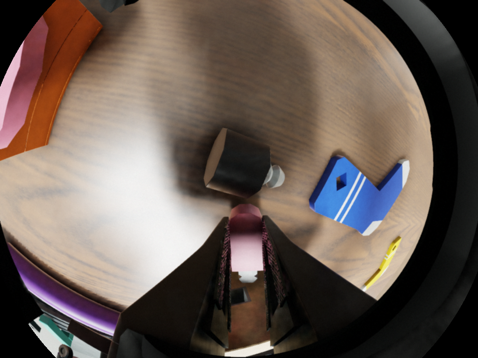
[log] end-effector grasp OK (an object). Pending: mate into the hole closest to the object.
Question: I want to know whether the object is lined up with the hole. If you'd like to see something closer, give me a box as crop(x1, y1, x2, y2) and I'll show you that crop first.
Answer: crop(180, 180, 340, 340)
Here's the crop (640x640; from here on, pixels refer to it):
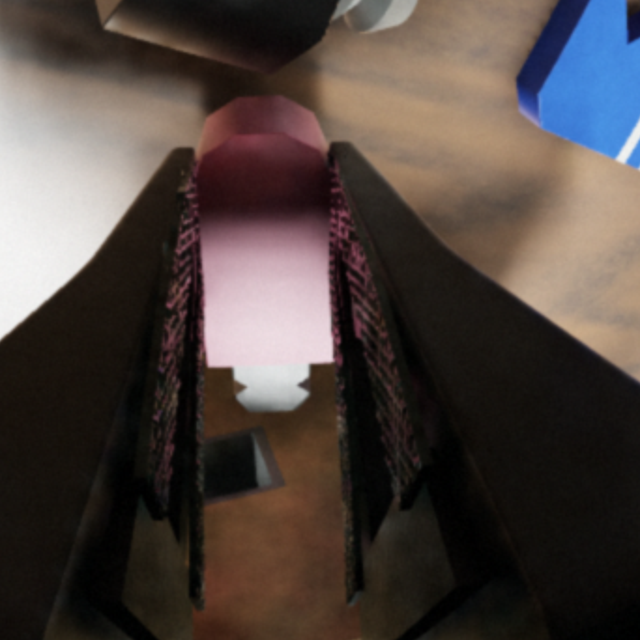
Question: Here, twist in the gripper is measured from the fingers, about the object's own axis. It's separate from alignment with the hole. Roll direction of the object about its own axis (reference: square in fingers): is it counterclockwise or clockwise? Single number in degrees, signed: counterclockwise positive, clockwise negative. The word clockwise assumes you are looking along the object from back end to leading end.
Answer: -1
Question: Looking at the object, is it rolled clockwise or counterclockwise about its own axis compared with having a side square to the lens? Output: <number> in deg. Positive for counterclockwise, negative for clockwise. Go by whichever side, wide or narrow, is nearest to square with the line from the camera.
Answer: -1
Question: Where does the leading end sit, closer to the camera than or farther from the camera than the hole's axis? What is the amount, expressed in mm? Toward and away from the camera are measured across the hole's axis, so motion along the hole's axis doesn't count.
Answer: 7.5 mm farther
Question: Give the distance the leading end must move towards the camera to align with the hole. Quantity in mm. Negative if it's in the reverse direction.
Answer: 7.5
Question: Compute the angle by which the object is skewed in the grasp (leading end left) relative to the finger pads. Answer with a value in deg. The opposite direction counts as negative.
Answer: -1
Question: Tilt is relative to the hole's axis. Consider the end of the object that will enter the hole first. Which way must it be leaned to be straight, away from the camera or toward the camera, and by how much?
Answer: Away from the camera, 2°
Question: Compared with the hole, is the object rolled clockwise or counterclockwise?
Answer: Clockwise
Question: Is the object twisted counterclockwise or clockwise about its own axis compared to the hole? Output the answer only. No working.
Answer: Clockwise
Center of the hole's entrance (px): (204, 471)
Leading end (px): (272, 402)
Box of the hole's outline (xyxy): [140, 432, 272, 510]
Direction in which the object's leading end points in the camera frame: [0.06, 0.95, 0.30]
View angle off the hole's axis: 32°
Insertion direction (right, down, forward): [0.05, 0.94, 0.34]
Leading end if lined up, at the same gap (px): (199, 441)
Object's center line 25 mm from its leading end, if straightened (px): (269, 307)
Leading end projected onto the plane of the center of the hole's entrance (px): (273, 432)
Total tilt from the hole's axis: 2°
